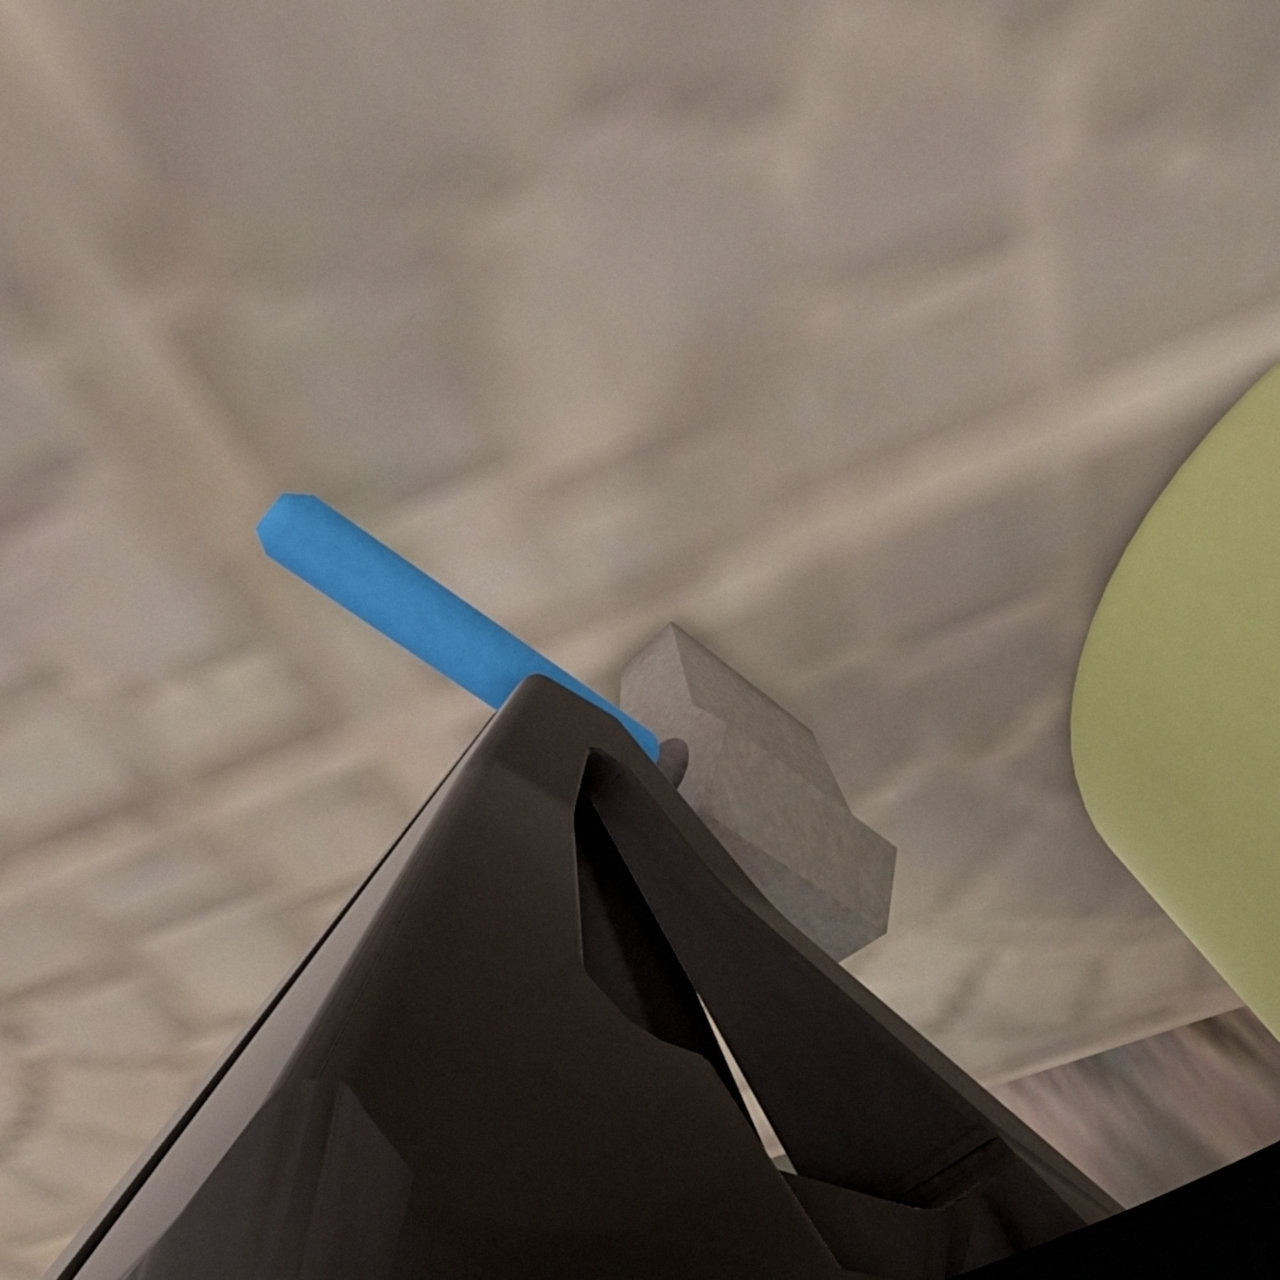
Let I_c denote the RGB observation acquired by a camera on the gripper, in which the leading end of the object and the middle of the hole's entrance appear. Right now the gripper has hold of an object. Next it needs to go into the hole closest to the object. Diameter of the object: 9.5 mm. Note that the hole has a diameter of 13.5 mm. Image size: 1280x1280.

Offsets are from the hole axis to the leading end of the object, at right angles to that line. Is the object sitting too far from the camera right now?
No
